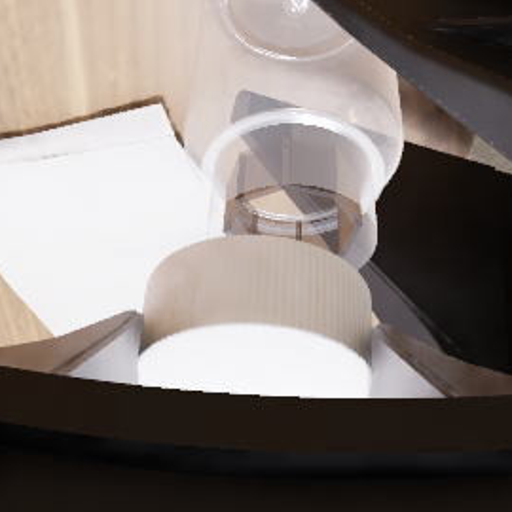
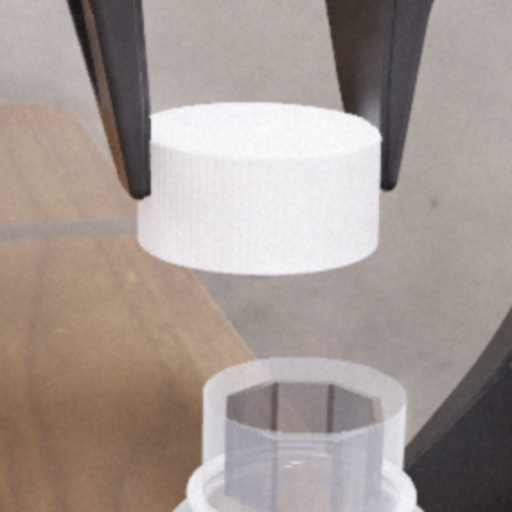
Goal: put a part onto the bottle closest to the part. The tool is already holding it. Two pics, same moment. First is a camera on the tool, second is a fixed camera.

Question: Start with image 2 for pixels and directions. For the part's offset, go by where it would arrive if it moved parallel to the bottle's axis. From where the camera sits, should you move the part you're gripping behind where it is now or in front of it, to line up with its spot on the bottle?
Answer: In front

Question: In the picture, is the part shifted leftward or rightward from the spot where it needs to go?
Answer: It's shifted leftward.

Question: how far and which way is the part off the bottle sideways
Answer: 7.6 mm left

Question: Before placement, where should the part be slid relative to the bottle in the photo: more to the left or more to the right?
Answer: It should be slid more to the right.
